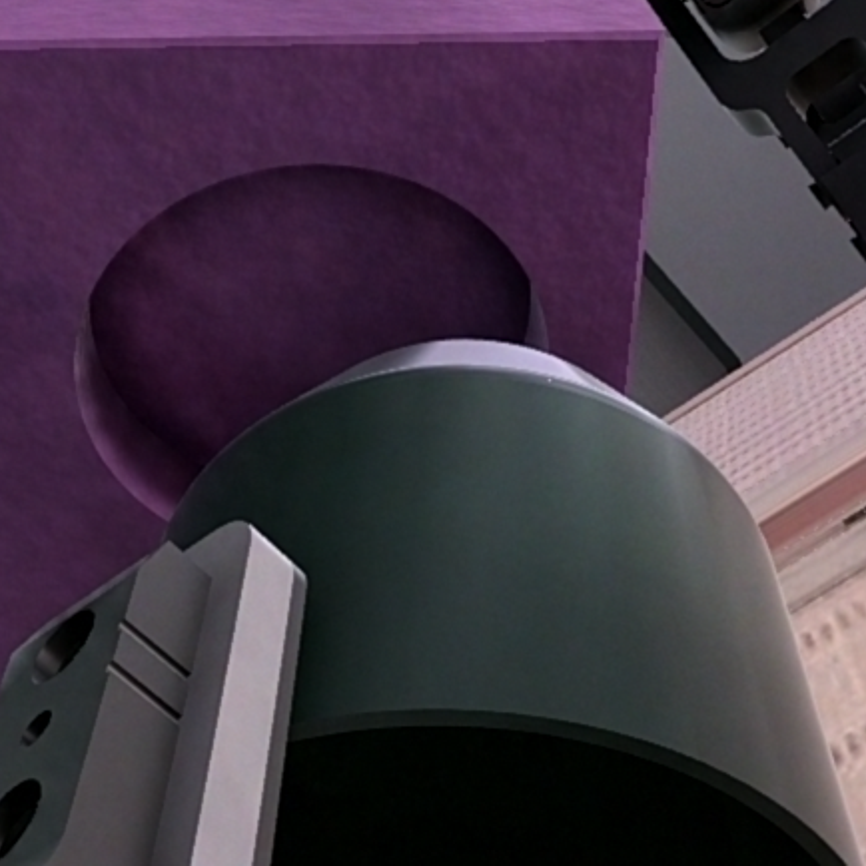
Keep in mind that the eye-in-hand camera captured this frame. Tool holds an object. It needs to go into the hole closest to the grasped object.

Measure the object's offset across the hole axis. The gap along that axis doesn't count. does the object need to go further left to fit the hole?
yes
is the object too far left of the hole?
no
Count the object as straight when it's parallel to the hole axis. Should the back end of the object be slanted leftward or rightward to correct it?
It should be slanted rightward.
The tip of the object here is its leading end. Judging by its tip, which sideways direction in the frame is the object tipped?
Right
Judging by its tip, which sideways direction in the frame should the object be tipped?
Left
